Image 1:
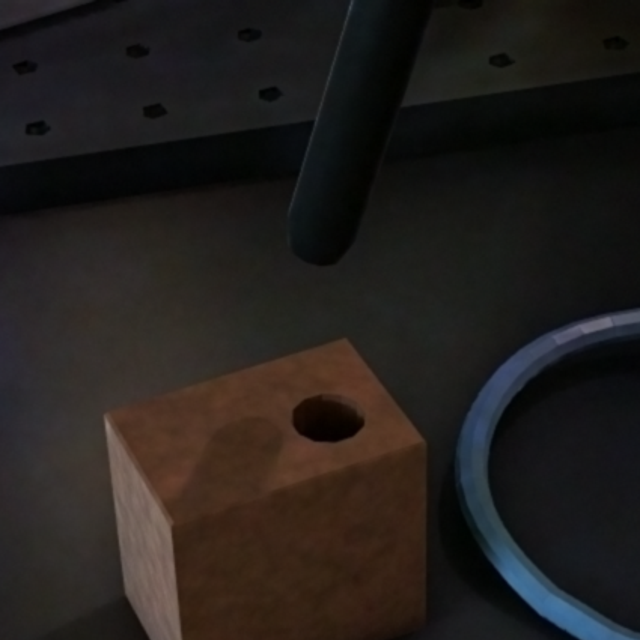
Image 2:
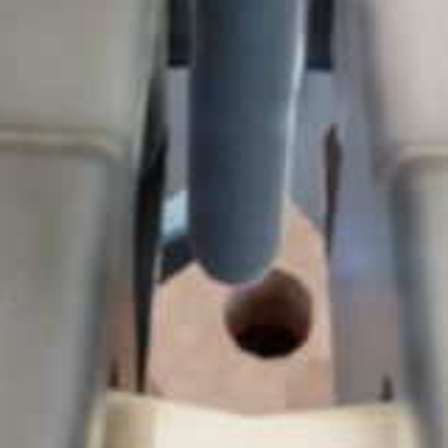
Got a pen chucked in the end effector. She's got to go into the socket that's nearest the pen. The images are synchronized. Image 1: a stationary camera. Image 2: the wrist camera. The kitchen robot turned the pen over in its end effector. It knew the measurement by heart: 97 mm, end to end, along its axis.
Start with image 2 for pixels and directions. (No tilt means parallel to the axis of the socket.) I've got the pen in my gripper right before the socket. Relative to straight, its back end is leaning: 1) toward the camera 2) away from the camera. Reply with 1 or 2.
2
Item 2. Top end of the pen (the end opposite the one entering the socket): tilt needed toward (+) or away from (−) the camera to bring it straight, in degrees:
16°
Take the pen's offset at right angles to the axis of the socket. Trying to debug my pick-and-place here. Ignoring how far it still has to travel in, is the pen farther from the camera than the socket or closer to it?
Closer
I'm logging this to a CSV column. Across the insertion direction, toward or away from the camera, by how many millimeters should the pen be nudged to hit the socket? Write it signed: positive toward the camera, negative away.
-2.1
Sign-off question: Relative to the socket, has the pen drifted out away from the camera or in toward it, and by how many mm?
In toward the camera, 2.1 mm
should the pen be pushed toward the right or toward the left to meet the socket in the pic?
toward the right
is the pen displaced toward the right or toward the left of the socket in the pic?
toward the left
